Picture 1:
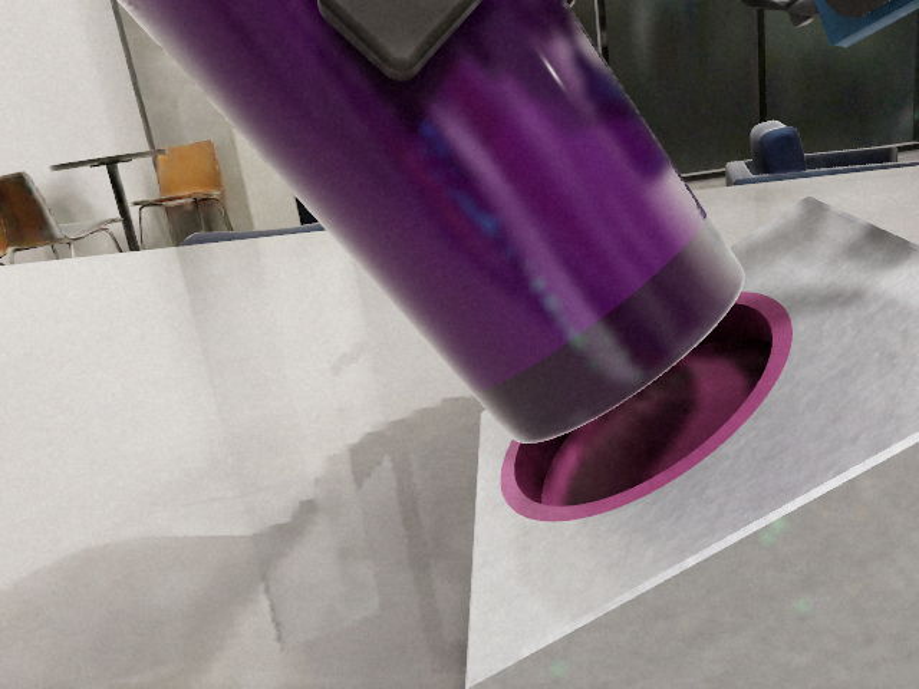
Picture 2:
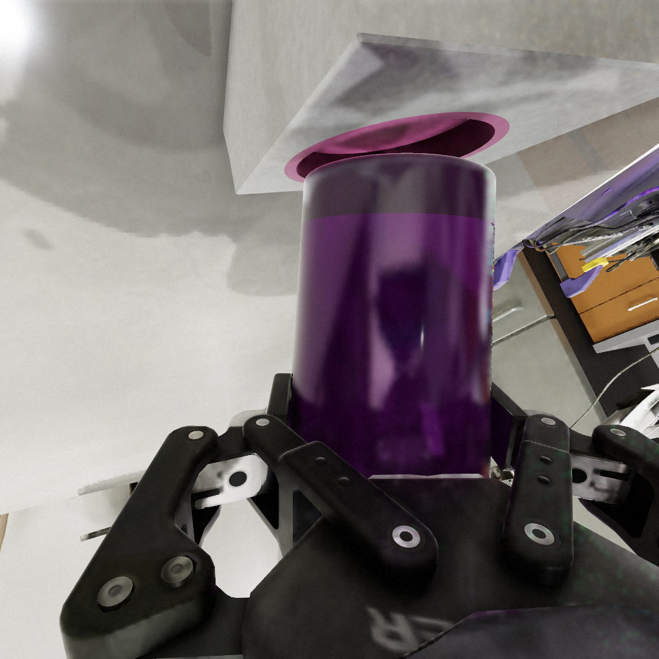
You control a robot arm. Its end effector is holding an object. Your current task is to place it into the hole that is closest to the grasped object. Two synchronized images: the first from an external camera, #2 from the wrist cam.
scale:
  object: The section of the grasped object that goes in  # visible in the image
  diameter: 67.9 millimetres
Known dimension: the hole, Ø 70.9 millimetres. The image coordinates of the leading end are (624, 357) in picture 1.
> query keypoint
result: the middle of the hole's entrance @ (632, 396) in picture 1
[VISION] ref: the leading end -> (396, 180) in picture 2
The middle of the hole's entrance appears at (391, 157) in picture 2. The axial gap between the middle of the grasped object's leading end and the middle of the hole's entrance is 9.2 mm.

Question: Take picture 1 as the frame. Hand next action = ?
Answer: Swing the object's tail end 9.9° toward the viewer, pivoting on its leading end. Shift the object 4.2 mm to the left and 1.1 mm toward the viewer. Then push it straight in.
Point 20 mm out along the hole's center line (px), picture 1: (585, 335)
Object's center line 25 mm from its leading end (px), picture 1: (561, 275)
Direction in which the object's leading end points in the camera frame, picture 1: [0.62, 0.78, 0.08]
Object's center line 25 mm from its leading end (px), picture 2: (393, 250)
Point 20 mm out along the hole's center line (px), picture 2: (397, 212)
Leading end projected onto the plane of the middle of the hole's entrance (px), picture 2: (393, 153)
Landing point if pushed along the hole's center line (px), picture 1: (645, 385)

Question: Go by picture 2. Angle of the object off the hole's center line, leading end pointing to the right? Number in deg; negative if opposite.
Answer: 9.2
